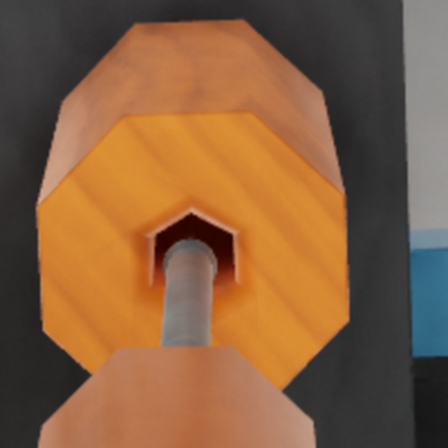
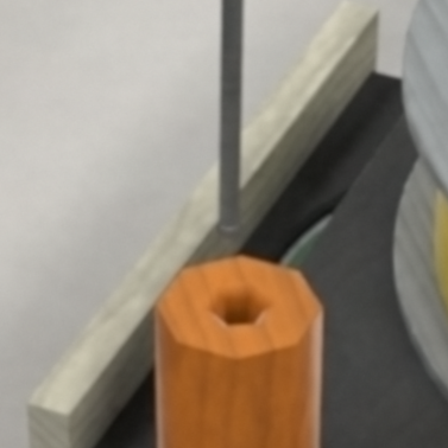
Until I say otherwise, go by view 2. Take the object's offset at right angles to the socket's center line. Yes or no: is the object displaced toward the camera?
Yes
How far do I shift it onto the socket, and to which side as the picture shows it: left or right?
1 mm to the right
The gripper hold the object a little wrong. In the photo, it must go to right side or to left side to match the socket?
Right side
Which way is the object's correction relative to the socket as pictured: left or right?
Right
